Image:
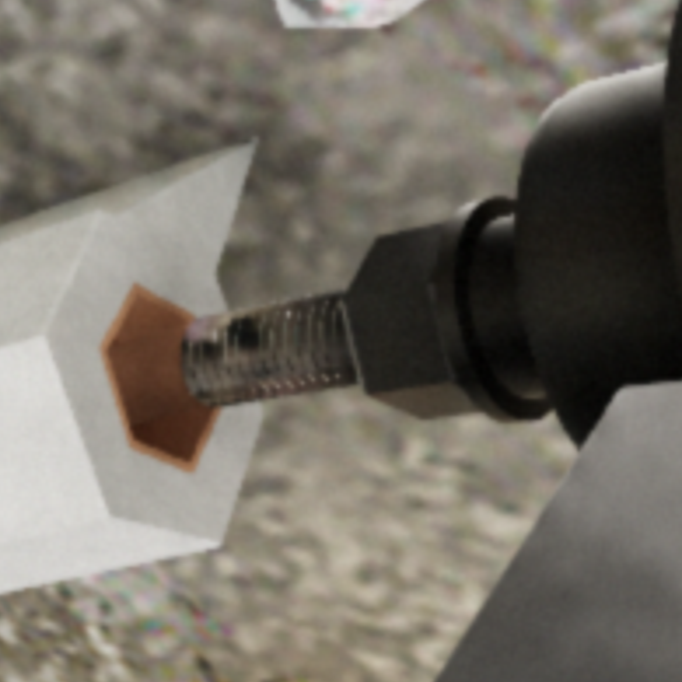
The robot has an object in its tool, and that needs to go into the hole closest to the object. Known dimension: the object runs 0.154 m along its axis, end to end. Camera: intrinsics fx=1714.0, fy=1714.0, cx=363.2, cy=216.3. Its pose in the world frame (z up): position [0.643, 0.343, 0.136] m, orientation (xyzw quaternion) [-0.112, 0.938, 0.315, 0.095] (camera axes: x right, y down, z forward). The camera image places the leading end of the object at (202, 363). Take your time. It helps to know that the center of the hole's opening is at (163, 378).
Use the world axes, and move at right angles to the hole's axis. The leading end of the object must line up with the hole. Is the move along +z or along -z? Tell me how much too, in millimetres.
2.4 mm -z
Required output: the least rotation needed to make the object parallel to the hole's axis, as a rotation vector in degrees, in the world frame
[5, -6, 0]
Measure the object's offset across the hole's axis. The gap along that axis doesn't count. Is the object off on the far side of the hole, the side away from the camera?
No
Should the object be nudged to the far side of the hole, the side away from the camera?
Yes
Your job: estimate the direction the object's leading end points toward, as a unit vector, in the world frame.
[0.78, 0.61, -0.14]
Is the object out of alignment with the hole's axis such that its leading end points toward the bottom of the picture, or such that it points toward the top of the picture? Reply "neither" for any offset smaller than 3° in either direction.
up
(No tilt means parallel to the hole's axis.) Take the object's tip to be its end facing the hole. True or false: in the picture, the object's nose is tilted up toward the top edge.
True
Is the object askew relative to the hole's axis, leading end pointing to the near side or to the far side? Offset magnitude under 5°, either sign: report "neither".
far side
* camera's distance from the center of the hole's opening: 14.8 cm
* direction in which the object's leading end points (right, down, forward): [-0.80, 0.18, 0.57]
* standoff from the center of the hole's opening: 6.4 mm
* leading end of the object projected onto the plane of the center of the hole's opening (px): (141, 379)
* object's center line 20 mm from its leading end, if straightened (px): (412, 305)
